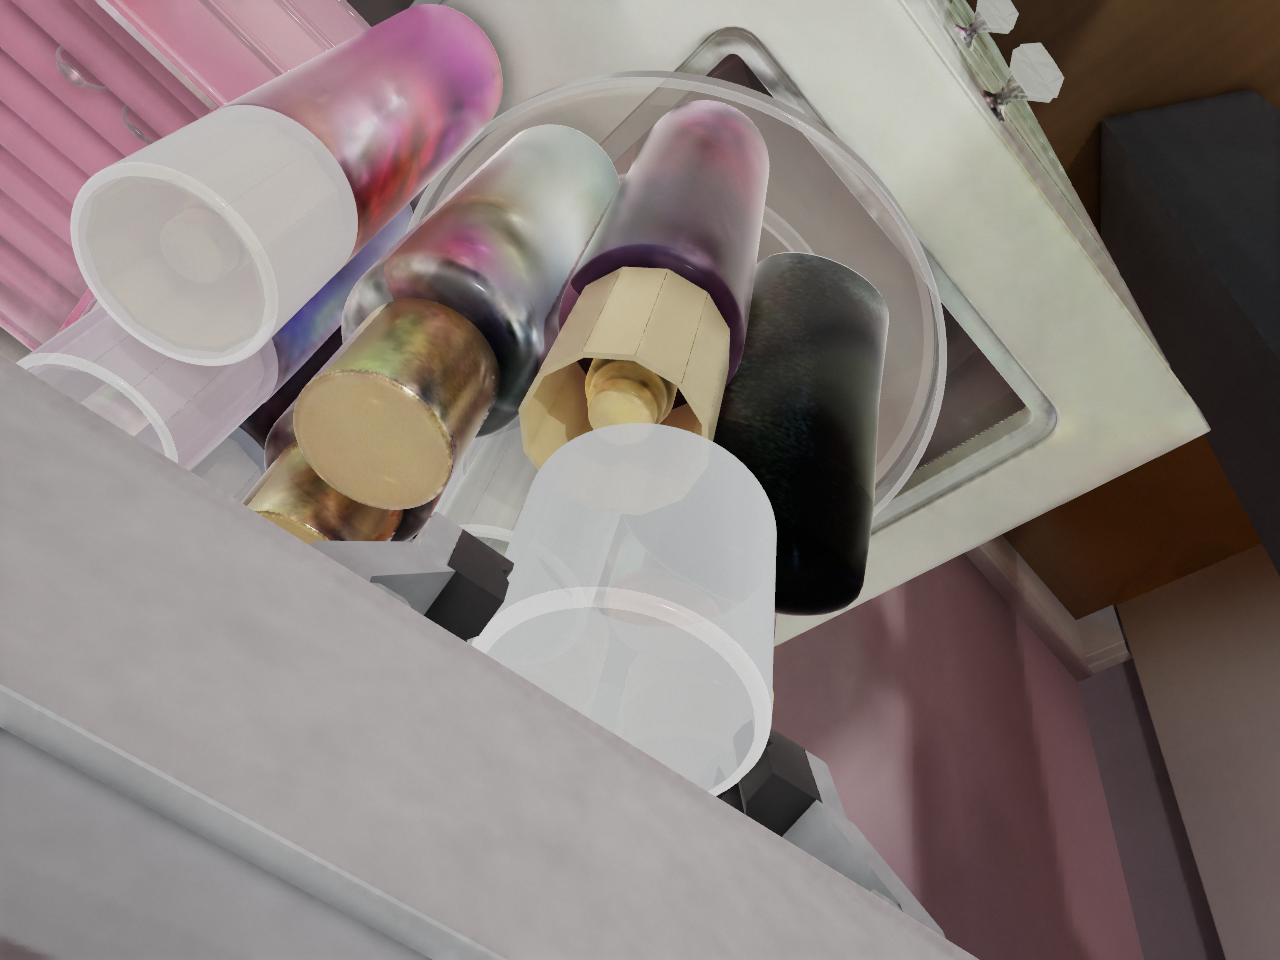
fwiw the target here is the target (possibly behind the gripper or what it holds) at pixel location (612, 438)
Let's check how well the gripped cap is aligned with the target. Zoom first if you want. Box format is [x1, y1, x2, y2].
[350, 170, 910, 730]
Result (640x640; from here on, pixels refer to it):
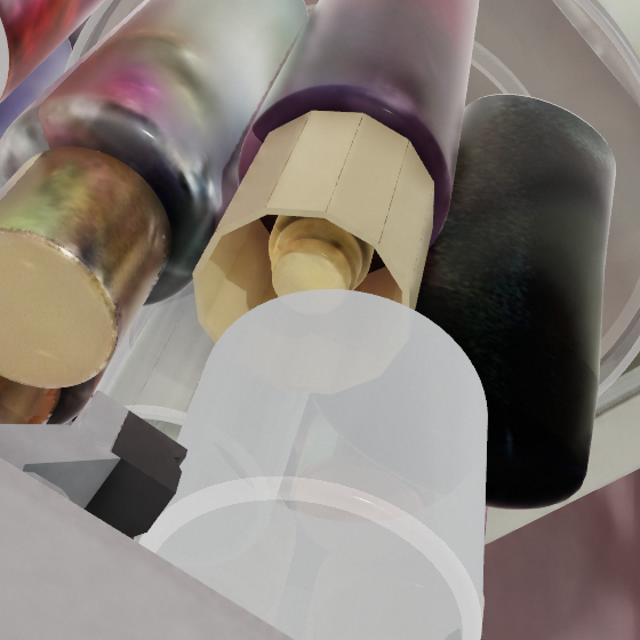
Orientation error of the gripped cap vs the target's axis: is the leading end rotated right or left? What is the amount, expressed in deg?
2° left
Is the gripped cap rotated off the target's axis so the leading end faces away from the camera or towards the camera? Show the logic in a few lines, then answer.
If it were straight, the gripped cap would be seen about 41° from end-on
It's seen about 38° from end-on
Its rear end leans 41 - 38 = 3° towards the camera, so its leading end points away from the camera
Answer: Away
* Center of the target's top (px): (300,306)
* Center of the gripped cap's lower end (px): (342,413)
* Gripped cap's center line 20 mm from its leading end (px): (325,491)
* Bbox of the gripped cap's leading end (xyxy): [200, 289, 487, 520]
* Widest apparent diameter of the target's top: 221 px
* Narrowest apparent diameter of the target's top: 179 px
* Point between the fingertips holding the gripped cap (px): (296,570)
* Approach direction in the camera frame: [0.18, -0.59, 0.79]
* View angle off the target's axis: 36°
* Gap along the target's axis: 29.1 mm
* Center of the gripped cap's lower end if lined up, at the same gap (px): (265,400)
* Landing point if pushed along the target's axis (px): (368,317)
